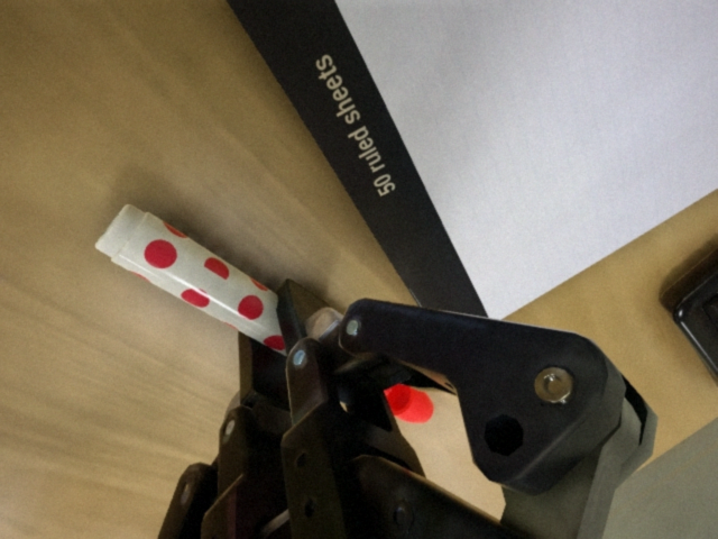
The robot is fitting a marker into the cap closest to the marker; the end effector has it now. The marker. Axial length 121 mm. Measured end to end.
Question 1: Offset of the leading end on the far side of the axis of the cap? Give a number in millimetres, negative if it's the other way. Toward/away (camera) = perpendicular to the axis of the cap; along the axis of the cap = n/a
-3.6
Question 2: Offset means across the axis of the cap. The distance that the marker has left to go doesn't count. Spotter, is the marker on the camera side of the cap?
Yes
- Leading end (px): (387, 389)
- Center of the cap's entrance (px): (399, 396)
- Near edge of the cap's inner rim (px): (408, 401)
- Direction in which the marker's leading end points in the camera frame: [0.67, 0.53, 0.51]
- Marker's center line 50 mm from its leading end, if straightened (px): (300, 338)
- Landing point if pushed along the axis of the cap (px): (404, 399)
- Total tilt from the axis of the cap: 1°
